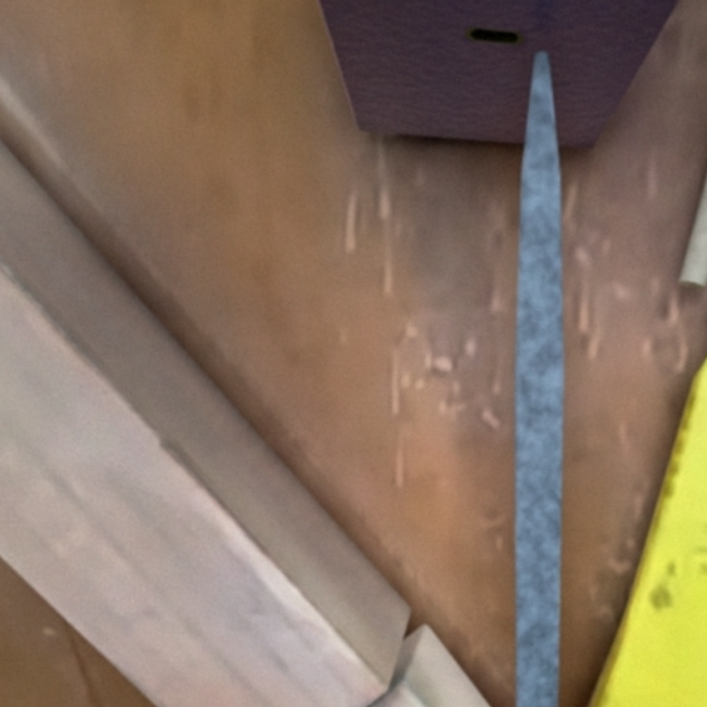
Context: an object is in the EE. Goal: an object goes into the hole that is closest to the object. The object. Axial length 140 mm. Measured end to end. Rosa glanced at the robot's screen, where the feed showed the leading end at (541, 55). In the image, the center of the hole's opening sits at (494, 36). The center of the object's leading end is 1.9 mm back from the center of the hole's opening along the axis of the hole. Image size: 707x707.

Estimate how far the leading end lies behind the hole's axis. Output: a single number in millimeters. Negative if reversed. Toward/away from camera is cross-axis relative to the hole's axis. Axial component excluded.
-1

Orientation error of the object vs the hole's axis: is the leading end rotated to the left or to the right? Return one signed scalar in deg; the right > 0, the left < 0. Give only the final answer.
-1

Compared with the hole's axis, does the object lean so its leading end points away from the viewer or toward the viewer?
away
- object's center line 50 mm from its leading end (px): (539, 488)
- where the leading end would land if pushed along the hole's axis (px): (541, 35)
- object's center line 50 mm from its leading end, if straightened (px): (534, 486)
